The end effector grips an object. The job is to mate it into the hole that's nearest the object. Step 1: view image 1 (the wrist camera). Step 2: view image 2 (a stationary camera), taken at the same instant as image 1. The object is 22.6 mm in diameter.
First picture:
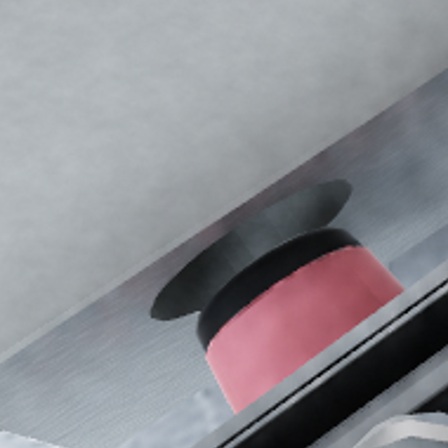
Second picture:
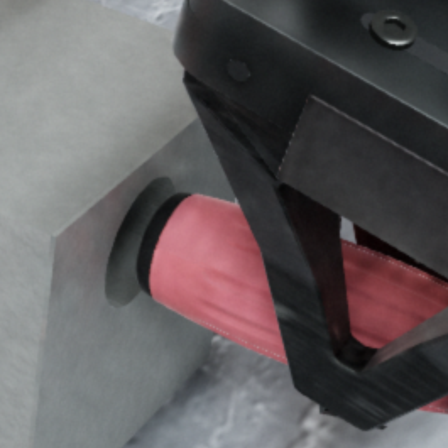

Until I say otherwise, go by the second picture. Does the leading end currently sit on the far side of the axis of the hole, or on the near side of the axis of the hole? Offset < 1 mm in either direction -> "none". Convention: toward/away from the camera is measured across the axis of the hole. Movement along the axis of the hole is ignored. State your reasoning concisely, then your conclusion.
The second picture: leading end at (154, 238), hole at (141, 242)
The first picture: leading end at (262, 268), hole at (253, 251)
Let g be the gap along the axis, d the offset away from the second picture's camera, and s the offset downward in the second picture
s ≈ -1.5 mm
In the second picture it looks 1.8 mm out along the axis: 0.94 g + 0.35 d = 1.8
In the first picture it looks -0.2 mm across the axis (right is positive): 0.8 d - 0.6 s = -0.2
Solving: g = 2.4 mm, d = -1.4 mm
Final answer: Near side

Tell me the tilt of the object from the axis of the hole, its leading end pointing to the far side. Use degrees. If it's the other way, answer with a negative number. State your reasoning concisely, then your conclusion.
If it were straight, the object would be seen about 70° from end-on
It's seen about 70° from end-on
Its tail end leans 70 - 70 = 0°
Final answer: 0
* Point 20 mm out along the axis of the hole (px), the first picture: (364, 411)
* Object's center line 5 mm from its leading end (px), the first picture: (291, 308)
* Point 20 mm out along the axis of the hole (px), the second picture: (244, 285)
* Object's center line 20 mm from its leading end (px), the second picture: (259, 279)
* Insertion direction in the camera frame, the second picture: [-0.85, -0.35, 0.39]
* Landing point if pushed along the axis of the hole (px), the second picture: (141, 233)
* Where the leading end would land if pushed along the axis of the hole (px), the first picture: (249, 248)

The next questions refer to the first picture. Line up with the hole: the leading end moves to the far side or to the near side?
Far side

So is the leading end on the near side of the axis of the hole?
Yes
